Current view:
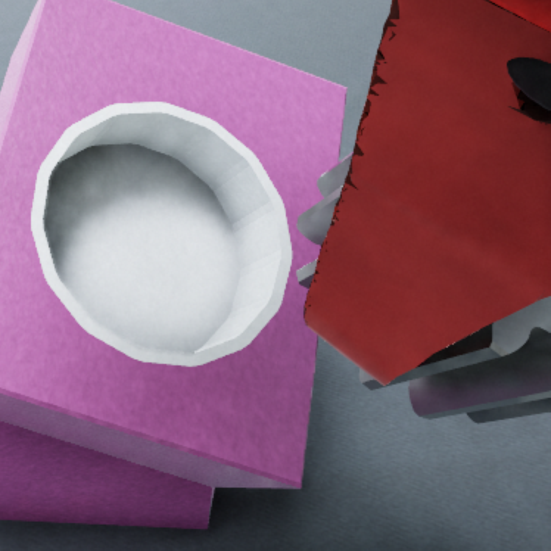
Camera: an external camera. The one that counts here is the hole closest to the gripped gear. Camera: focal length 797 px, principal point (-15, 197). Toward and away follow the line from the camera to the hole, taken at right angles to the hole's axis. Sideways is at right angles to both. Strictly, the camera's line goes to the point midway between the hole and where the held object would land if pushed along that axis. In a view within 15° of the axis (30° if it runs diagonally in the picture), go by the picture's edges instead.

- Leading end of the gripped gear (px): (427, 277)
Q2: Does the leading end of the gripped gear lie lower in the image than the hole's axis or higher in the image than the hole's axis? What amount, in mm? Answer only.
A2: 25.8 mm lower
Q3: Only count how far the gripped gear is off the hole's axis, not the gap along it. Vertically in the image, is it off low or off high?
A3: Low
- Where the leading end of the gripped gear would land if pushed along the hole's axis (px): (316, 314)
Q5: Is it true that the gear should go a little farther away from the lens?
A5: No
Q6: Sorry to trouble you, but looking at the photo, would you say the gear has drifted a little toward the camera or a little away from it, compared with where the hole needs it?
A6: away
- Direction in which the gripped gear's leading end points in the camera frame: [-0.15, 0.37, 0.92]
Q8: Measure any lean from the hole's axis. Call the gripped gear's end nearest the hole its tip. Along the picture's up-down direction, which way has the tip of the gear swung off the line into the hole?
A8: Downward
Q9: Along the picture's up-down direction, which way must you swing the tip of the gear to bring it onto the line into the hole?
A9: Upward
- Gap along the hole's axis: 28.4 mm
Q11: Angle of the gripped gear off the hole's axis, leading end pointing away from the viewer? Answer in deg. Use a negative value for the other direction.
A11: 1
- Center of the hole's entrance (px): (165, 226)
